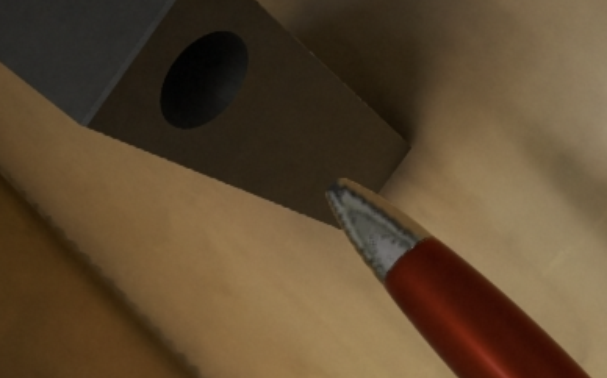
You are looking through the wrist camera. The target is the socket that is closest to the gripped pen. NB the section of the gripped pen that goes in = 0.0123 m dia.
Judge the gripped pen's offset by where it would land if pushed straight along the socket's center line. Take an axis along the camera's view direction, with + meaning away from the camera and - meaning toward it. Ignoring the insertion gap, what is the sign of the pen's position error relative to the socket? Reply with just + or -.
+
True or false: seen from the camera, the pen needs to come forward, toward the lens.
True
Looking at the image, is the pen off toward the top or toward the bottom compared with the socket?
It's off toward the bottom of the image.
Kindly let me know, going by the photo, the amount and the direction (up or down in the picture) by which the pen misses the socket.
Down, 0.6 mm
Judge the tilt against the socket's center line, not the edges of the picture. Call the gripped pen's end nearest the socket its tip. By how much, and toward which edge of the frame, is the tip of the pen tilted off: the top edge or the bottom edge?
8° toward the top edge
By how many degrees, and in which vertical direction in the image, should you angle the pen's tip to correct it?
8° down
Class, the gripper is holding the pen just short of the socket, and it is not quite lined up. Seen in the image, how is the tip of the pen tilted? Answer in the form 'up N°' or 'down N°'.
up 8°
